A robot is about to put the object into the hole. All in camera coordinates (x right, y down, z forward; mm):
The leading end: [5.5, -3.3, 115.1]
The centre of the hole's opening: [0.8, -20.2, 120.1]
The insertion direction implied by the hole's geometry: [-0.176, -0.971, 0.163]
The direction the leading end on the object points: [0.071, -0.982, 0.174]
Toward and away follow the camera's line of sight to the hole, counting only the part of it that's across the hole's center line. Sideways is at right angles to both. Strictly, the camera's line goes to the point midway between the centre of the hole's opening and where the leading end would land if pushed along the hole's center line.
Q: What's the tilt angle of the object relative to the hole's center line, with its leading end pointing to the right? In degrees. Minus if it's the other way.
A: +14
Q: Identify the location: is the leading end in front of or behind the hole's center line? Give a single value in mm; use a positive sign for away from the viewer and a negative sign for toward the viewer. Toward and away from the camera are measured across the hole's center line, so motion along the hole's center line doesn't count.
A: -2
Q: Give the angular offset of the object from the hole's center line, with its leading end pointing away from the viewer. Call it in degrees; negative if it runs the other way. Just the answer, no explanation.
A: +2
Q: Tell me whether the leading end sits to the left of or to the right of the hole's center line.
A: right
